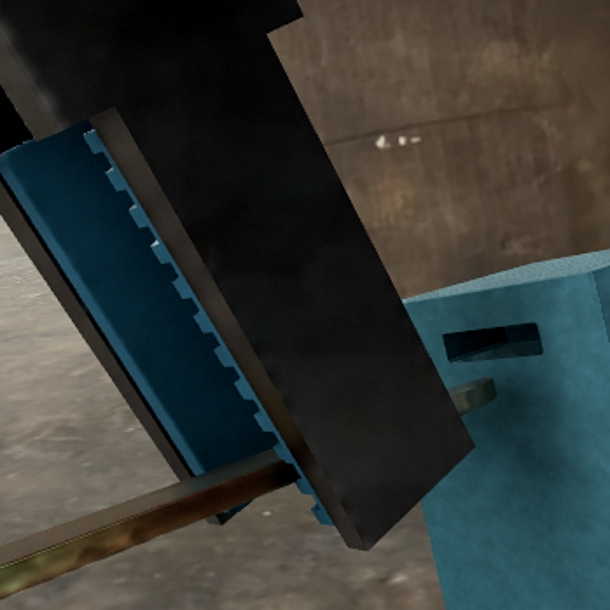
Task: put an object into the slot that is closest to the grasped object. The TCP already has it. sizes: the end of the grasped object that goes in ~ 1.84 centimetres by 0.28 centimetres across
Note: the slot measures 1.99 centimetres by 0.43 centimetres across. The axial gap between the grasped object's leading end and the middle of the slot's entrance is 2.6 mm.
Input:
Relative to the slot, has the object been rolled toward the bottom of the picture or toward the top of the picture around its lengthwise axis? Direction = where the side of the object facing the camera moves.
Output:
up
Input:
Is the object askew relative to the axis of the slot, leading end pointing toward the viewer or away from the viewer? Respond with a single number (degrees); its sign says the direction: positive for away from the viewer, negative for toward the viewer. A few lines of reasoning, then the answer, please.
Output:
If it were straight, the object would be seen about 52° from end-on
It's seen about 53° from end-on
Its back end leans 53 - 52 = 1° away from the viewer, so its leading end points toward the viewer
Final answer: -1
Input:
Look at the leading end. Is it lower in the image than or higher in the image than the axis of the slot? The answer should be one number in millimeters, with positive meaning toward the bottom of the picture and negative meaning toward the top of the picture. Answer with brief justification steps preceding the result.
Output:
Leading end at (487, 387), slot at (490, 343)
Gap along the axis ≈ 2.6 mm
Pushed straight in, it lands at (501, 381)
Its miss has a component of 39.4 px toward the bottom of the picture
Scale that way ≈ 7.46 px/mm
Offset = 39.4 / 7.46 = 5.3 mm
Final answer: 5.3
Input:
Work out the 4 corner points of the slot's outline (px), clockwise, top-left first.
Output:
(441, 334), (536, 321), (544, 354), (448, 363)
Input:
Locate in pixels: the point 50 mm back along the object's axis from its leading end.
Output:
(104, 531)
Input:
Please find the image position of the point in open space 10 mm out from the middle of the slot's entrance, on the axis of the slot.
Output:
(432, 363)
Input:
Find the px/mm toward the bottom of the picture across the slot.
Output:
7.4
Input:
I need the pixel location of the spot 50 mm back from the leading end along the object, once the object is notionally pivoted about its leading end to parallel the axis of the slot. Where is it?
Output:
(107, 532)
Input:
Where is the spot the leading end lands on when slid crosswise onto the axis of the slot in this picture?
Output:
(476, 348)
